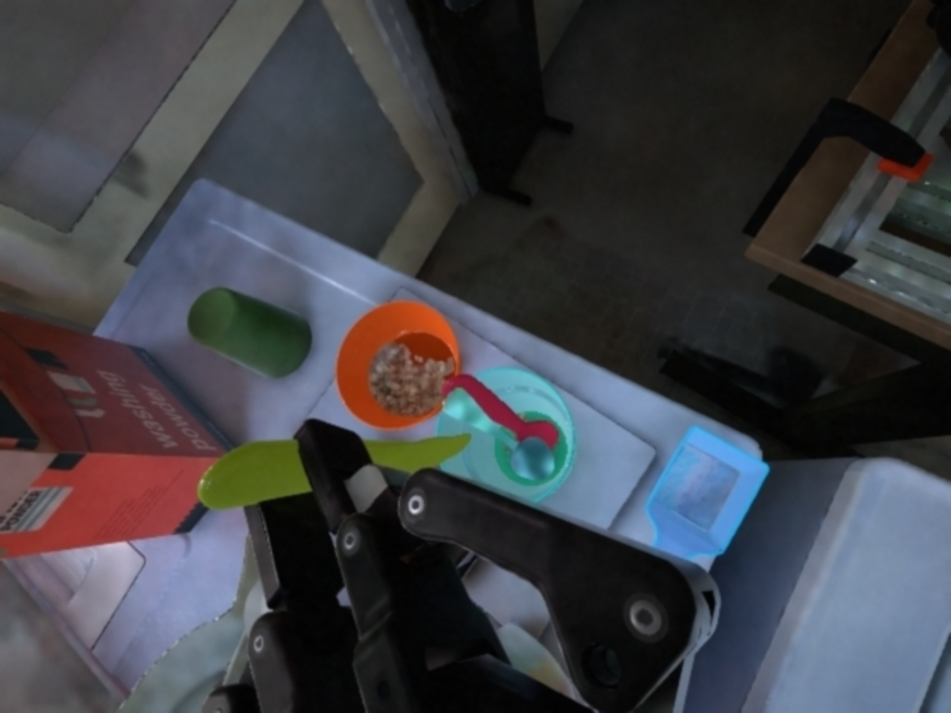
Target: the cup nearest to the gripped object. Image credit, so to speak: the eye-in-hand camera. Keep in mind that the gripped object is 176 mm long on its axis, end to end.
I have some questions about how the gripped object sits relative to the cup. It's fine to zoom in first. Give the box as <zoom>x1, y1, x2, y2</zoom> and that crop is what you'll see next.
<zoom>250, 240, 630, 620</zoom>
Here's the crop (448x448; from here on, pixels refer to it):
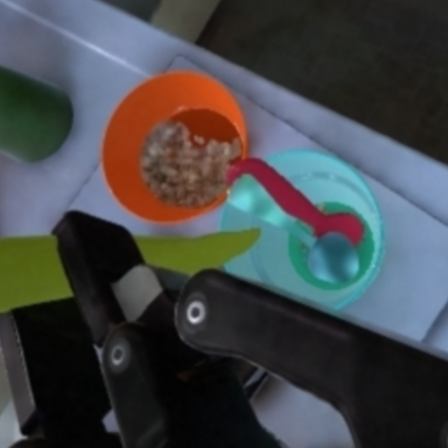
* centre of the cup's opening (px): (297, 231)
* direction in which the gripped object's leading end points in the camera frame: [0.33, 0.15, 0.93]
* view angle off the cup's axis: 12°
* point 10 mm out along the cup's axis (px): (294, 229)

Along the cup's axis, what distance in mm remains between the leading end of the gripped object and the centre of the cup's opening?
Can't tell exactly when looking along the axis: about 0 to 20 mm. A side view would help.
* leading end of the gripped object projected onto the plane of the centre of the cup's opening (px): (259, 242)

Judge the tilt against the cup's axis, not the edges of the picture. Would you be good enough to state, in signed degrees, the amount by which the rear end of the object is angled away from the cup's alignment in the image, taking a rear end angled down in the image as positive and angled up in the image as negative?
+5°

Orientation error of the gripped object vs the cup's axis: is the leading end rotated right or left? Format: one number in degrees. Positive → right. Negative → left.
5

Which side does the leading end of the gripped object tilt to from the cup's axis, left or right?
right

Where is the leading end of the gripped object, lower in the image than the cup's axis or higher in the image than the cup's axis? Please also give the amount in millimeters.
5.4 mm lower
